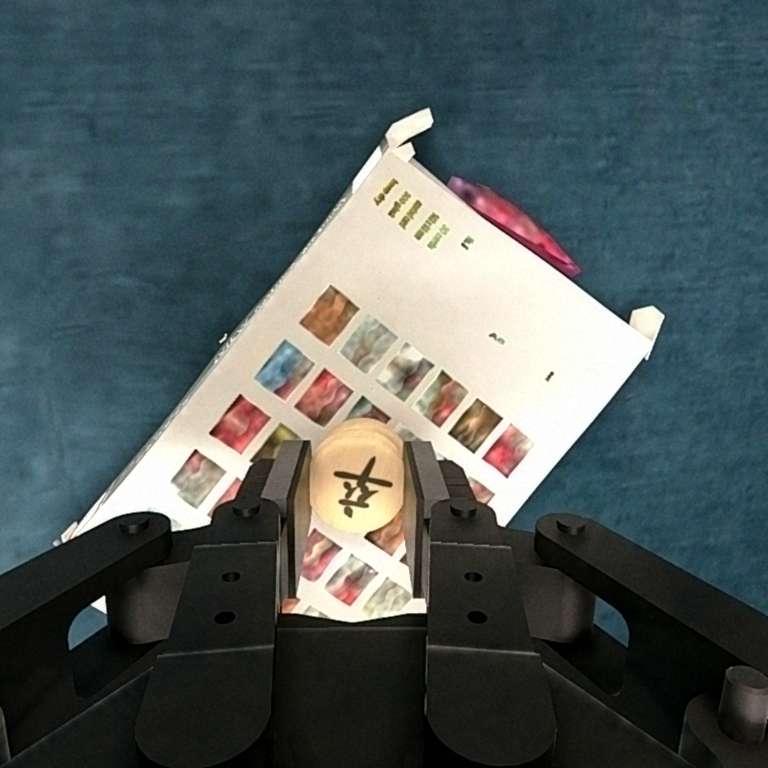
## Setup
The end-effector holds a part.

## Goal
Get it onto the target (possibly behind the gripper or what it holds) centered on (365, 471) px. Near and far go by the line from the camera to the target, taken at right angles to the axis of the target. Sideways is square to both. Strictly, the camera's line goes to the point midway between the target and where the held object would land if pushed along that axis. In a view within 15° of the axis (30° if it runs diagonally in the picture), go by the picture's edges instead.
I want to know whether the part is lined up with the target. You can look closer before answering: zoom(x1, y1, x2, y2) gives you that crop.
zoom(230, 400, 450, 620)
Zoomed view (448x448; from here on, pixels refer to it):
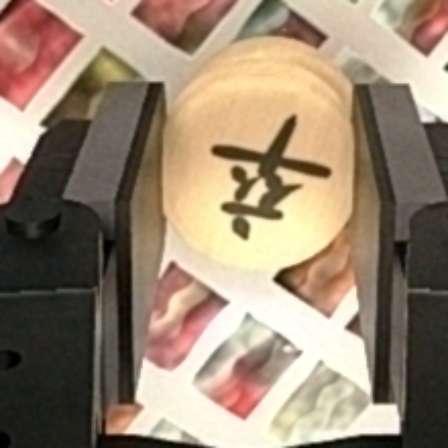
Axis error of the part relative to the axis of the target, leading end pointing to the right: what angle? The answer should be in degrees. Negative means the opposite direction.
8
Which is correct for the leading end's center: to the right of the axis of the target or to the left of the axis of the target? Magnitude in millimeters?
Left, 2.2 mm
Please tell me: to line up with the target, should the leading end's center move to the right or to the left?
Right
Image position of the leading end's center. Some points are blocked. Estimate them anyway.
x=258, y=150
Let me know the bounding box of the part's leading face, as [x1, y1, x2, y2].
[160, 55, 356, 243]
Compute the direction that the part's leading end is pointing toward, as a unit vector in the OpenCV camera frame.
[-0.03, -0.18, 0.98]
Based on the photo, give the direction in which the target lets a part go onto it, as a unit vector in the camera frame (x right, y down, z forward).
[-0.17, -0.16, 0.97]
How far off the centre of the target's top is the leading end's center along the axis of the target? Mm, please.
1.8 mm
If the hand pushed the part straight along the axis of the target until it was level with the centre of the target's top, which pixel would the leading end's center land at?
x=256, y=146
